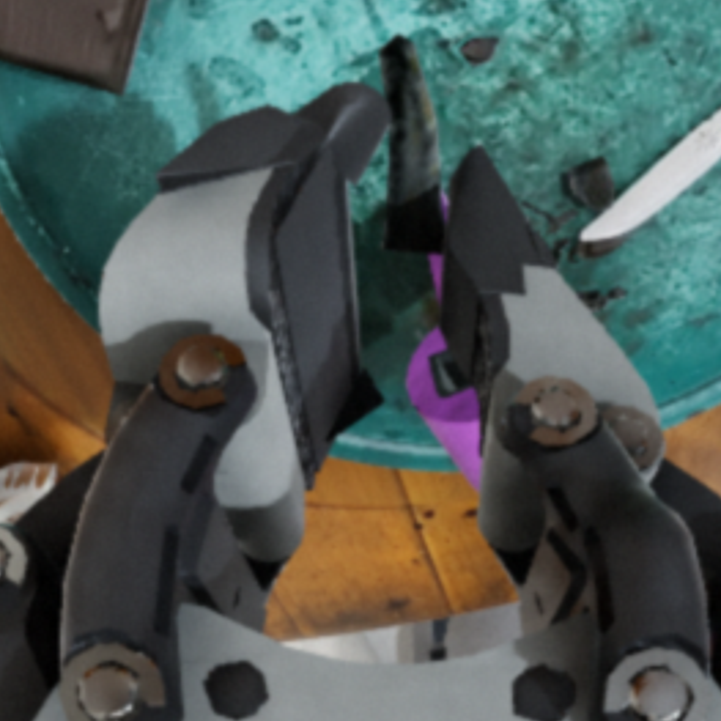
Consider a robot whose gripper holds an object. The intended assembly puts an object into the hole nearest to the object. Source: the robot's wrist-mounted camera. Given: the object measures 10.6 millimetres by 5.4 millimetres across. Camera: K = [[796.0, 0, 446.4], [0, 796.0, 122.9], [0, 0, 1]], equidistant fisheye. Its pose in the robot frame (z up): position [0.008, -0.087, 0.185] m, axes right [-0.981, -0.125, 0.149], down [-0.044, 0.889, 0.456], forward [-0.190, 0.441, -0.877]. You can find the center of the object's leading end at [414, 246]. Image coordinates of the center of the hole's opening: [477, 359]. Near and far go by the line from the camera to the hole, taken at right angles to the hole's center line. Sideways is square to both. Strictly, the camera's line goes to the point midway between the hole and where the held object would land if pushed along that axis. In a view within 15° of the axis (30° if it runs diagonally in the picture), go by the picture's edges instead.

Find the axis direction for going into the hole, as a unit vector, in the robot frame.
[-0.50, 0.87, 0.00]
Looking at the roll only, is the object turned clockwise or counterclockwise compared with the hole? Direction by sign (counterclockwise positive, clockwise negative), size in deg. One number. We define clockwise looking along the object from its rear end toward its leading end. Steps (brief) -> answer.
Across its leading end, its midline runs from [383, 244] to [445, 247]
Matched to the hole, that would run from [383, 250] to [444, 241]
So it's rolled about 16° clockwise
Answer: -16
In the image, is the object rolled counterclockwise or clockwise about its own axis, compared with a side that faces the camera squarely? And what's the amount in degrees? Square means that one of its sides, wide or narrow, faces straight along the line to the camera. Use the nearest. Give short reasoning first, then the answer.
Across its leading end, its midline runs from [383, 244] to [445, 247]
Square to the camera, that would run from [382, 248] to [445, 244]
So it's rolled about 9° clockwise
Answer: clockwise, 9°
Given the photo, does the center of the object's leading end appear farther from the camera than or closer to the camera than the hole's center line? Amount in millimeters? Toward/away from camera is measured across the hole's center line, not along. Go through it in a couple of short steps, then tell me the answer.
Leading end at [414, 246], hole at [477, 359]
Gap along the axis ≈ 30.4 mm
Pushed straight in, it lands at [478, 357]
Its miss has a component of 1.5 px farther from the camera
Scale that way ≈ 3.62 px/mm
Offset = 1.5 / 3.62 = 0.4 mm
Answer: farther, 0.4 mm
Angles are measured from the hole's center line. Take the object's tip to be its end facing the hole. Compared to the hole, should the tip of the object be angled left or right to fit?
Right.
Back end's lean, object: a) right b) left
a
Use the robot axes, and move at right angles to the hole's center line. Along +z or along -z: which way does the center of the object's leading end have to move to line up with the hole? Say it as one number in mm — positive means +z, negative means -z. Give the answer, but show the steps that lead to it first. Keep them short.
Move right ≈ -0.3 mm, along [-0.85, -0.49, -0.19]
Move farther from the camera ≈ -0.4 mm, along [0.16, 0.09, -0.98]
z: -0.3 × -0.19 + -0.4 × -0.98 = 0.4 mm
Answer: 0.4
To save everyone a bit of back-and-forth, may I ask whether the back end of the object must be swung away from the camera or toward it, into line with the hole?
Away
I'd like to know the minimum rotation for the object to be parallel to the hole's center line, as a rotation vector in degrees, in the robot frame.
[6, 3, 20]
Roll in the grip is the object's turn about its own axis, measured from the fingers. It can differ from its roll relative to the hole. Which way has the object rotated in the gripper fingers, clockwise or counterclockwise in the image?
Clockwise
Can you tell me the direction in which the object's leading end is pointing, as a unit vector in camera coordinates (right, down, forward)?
[0.02, 0.82, 0.57]
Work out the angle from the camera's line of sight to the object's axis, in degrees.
47°
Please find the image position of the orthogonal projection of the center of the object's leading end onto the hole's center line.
[413, 248]
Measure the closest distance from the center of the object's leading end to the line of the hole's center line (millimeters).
0.5 mm
